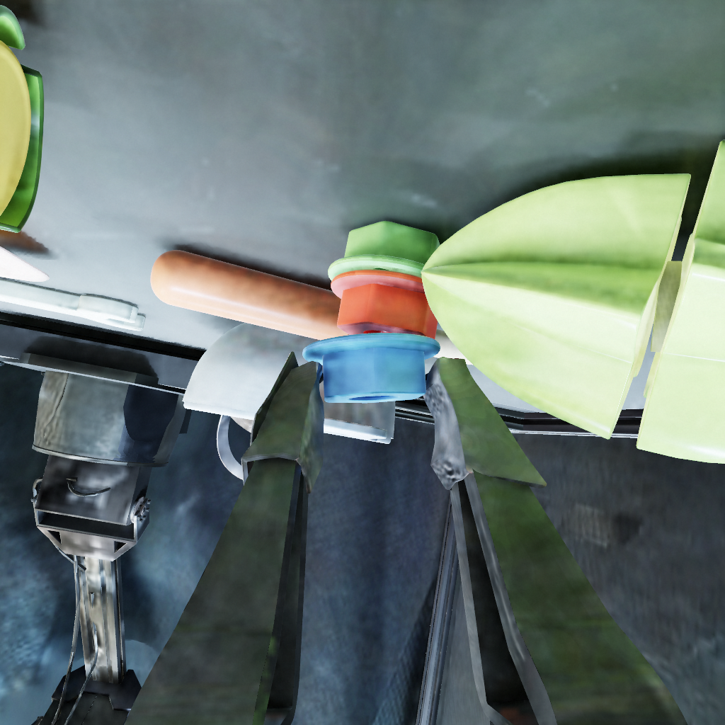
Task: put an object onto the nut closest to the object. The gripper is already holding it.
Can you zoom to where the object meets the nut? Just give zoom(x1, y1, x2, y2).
zoom(300, 220, 510, 430)
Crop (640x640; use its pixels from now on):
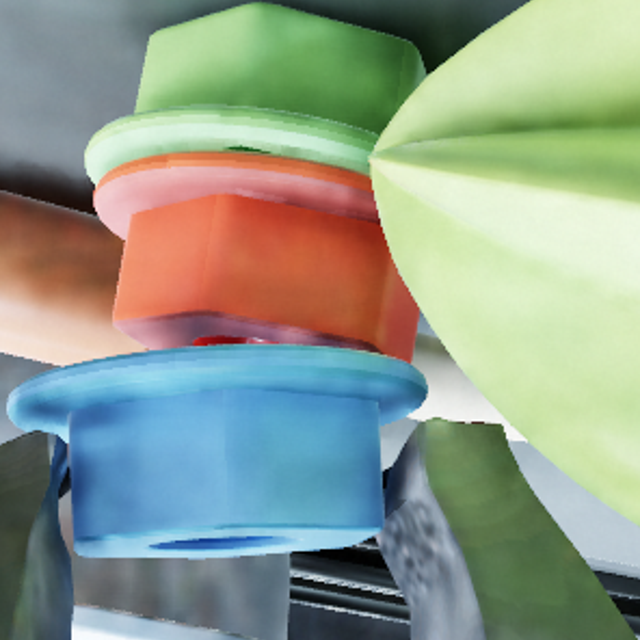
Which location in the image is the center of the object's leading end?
(216, 387)
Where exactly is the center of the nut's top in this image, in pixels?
(261, 356)
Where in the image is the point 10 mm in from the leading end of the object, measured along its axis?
(221, 507)
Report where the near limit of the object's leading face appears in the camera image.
(220, 340)
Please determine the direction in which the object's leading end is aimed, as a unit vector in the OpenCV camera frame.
[-0.04, -0.99, 0.16]
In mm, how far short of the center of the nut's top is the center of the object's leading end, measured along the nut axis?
5.2 mm
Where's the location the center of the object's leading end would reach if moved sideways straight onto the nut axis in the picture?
(252, 412)
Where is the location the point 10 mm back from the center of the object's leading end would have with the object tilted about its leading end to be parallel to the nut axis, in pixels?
(196, 505)
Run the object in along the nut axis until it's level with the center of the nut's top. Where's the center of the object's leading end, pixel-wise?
(226, 326)
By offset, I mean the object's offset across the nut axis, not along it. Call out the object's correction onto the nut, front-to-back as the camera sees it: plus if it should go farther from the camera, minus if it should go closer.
+9.3 mm
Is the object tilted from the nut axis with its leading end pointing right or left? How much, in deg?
left, 12°
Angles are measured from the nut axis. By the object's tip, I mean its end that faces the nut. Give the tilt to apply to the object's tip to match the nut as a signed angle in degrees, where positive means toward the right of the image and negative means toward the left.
+12°
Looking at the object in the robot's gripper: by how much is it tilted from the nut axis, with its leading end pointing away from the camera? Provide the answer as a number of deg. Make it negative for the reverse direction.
1
